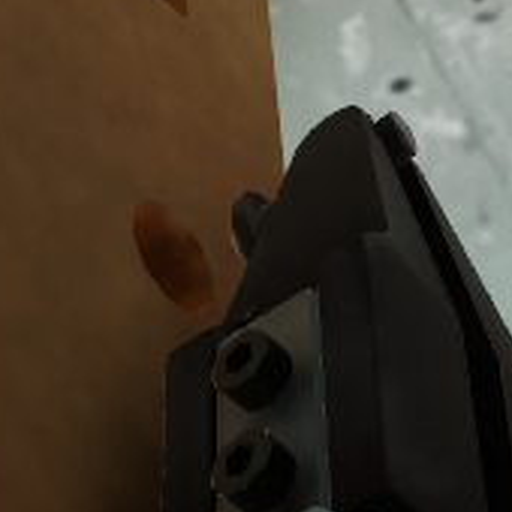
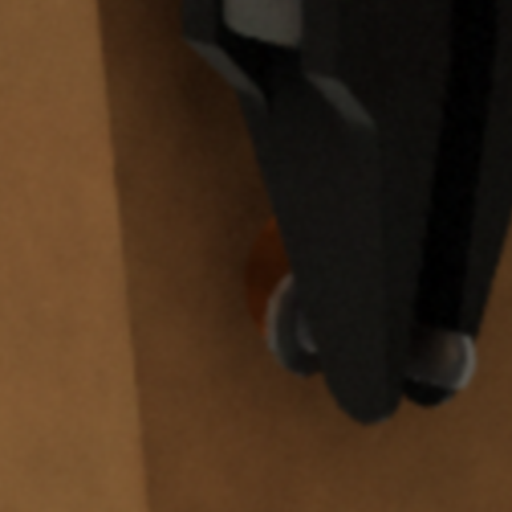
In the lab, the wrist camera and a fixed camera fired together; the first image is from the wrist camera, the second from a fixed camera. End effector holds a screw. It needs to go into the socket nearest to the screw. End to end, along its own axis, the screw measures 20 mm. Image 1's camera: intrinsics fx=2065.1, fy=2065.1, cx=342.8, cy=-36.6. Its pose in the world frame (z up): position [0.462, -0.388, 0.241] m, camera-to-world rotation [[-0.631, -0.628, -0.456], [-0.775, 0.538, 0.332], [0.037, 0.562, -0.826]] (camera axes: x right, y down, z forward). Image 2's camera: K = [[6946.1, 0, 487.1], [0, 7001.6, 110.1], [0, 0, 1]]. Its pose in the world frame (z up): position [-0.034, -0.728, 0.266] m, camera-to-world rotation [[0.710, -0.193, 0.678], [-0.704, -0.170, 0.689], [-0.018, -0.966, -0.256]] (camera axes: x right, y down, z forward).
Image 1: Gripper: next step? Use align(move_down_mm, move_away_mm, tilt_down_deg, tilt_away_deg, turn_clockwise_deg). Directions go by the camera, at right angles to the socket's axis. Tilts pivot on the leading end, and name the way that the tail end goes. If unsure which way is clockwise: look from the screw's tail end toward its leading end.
align(-3.2, -4.1, 0, 0, 0)
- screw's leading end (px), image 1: (249, 247)
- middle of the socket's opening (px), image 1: (173, 256)
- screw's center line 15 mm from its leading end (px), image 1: (372, 168)
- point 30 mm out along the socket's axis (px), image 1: (424, 91)
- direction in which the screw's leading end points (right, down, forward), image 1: [-0.78, 0.53, 0.33]
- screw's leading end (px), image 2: (291, 317)
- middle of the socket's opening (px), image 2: (292, 276)
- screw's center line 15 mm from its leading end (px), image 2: (410, 350)
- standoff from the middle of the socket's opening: 5.1 mm
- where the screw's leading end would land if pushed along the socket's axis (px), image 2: (251, 305)
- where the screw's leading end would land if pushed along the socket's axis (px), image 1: (208, 273)
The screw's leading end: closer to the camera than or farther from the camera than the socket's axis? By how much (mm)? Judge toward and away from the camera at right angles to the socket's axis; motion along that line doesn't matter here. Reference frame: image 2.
closer, 3.9 mm
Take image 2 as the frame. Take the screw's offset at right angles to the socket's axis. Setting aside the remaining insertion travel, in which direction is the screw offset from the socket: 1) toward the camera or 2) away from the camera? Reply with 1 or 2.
1
